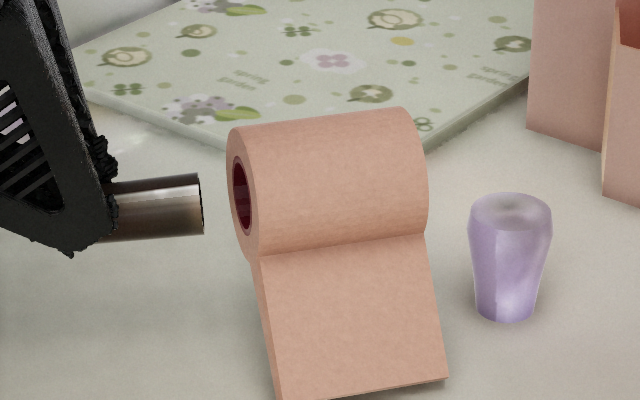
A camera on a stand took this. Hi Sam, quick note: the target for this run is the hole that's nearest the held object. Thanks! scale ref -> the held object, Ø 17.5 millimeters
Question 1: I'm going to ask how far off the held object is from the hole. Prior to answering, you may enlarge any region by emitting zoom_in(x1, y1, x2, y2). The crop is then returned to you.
zoom_in(80, 80, 300, 300)
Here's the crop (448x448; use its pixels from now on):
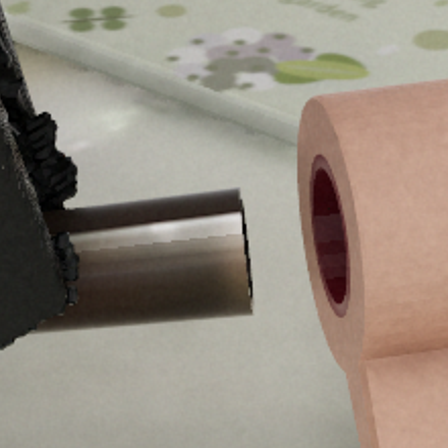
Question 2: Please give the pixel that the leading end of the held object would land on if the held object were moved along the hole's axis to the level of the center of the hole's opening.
(330, 239)
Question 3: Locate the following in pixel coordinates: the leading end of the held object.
(246, 251)
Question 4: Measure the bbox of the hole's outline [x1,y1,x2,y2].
[313, 167, 346, 304]
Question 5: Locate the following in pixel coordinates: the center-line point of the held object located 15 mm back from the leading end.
(136, 263)
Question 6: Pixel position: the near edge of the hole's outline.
(344, 234)
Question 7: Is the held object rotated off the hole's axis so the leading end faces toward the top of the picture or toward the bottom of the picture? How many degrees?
1.8 deg down
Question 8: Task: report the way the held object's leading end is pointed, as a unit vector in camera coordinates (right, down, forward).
[0.99, -0.11, 0.03]
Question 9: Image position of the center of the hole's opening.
(329, 236)
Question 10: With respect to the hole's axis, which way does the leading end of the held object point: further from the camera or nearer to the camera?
Nearer
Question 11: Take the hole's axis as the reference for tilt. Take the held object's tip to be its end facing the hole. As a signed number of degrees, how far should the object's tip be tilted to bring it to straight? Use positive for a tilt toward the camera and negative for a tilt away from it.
-12.5°
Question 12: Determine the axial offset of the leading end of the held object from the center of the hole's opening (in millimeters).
12
